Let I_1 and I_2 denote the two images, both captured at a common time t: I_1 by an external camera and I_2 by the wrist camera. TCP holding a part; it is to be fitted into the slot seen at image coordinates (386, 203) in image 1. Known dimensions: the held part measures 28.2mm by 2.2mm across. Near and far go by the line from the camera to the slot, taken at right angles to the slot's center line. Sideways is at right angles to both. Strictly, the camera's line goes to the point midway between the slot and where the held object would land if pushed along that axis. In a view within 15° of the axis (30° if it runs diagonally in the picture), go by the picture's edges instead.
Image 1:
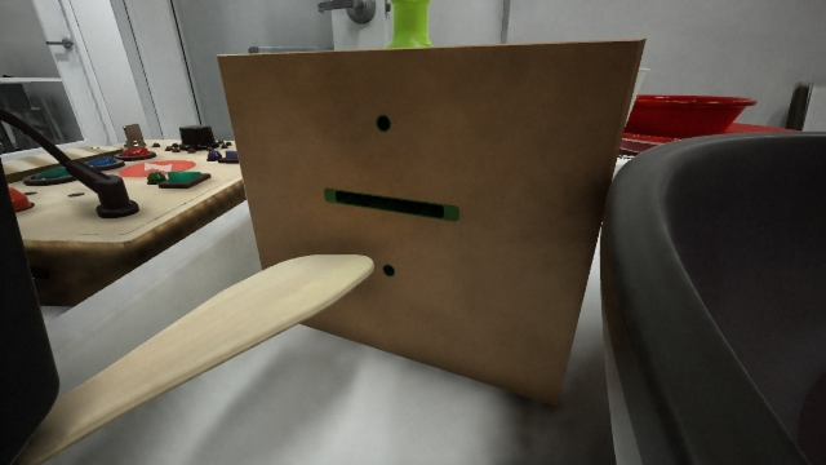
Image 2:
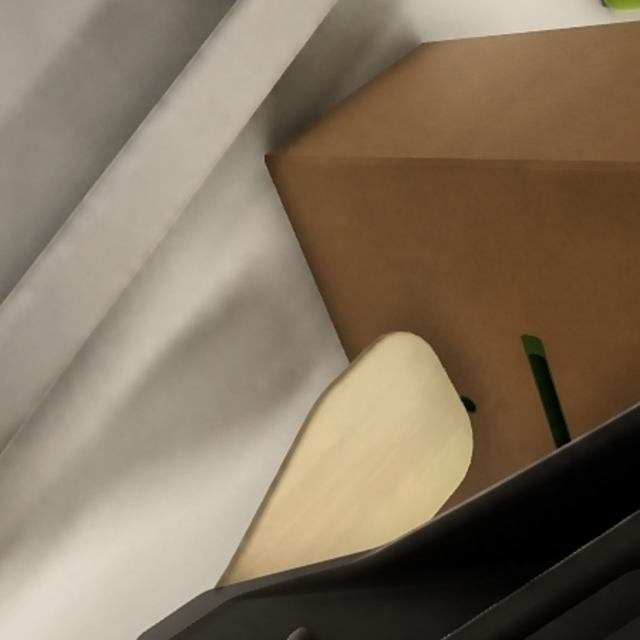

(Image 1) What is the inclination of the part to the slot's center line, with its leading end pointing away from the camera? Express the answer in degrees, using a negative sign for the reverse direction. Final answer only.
3
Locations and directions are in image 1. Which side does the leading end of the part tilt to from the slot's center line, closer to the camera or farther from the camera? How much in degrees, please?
3° farther
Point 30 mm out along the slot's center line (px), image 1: (303, 259)
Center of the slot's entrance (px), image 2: (558, 428)
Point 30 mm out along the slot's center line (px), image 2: (440, 555)
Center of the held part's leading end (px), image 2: (447, 381)
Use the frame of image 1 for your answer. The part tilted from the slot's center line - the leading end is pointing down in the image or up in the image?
Down
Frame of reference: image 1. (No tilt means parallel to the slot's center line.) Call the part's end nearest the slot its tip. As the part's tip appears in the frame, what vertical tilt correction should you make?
Tip tilted up
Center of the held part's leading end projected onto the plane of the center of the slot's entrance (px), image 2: (470, 359)
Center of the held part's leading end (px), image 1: (339, 258)
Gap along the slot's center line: 6.1 mm
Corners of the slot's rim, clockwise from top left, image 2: (527, 352), (544, 355), (588, 499), (572, 493)
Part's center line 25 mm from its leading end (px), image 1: (261, 304)
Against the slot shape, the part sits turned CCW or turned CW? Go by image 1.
CCW
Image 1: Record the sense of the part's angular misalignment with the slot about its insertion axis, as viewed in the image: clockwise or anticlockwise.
anticlockwise
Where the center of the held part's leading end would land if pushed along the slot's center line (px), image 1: (352, 247)
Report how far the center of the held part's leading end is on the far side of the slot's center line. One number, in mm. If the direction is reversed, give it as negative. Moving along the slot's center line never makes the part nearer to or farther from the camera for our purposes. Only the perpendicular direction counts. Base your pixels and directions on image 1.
17.2
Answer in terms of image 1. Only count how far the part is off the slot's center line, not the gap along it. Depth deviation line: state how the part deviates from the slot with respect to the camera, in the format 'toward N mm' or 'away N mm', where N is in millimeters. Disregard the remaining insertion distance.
away 17.2 mm
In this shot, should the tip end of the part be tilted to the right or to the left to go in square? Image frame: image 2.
It should be tilted to the right.
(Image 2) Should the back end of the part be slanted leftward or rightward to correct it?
It should be slanted leftward.
